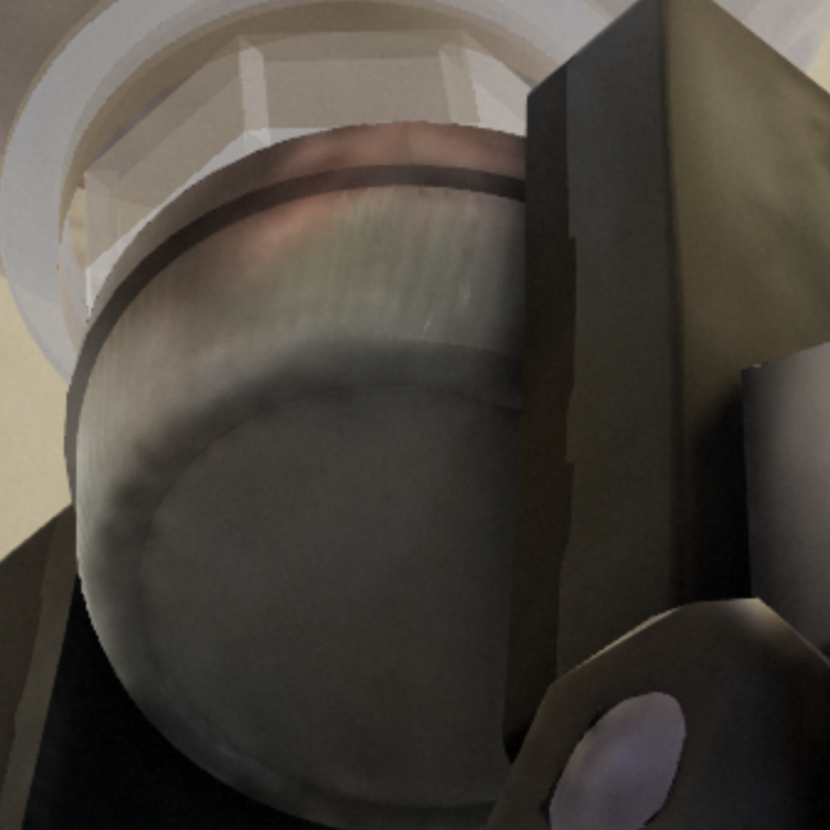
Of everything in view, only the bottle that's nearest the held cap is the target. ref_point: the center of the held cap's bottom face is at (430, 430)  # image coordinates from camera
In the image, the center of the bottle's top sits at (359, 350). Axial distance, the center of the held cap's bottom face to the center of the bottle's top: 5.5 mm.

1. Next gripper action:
Tilt the held cap's rear end 8° right and 4° away from the camera, pivoting on its leading end. Shift the held cap 2.6 mm left. Then slide it straight on.
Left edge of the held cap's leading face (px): (73, 442)
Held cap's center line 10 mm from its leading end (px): (413, 586)
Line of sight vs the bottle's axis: 39°
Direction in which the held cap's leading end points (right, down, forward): [0.03, -0.58, 0.81]
